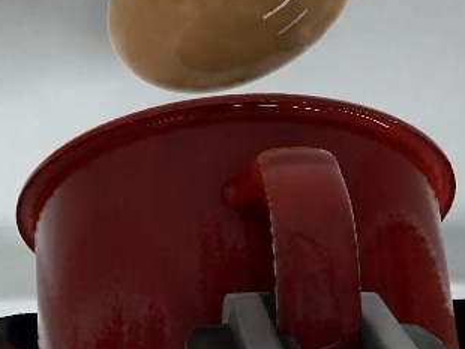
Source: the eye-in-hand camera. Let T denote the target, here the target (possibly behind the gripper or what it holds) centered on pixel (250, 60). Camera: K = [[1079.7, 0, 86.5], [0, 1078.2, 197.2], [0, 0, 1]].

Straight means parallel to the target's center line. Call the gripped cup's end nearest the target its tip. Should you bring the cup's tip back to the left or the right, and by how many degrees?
The left, 3°
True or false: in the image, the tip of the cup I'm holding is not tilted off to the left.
True
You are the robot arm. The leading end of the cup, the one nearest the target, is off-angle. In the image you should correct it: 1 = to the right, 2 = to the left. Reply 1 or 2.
2
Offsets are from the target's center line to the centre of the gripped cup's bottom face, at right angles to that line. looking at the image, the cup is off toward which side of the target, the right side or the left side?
the left side
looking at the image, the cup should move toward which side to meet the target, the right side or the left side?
the right side
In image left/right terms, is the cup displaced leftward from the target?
Yes
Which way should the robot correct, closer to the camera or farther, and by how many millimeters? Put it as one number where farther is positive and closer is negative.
-8.6 mm
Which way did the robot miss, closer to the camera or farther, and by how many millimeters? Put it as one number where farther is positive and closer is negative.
+8.6 mm
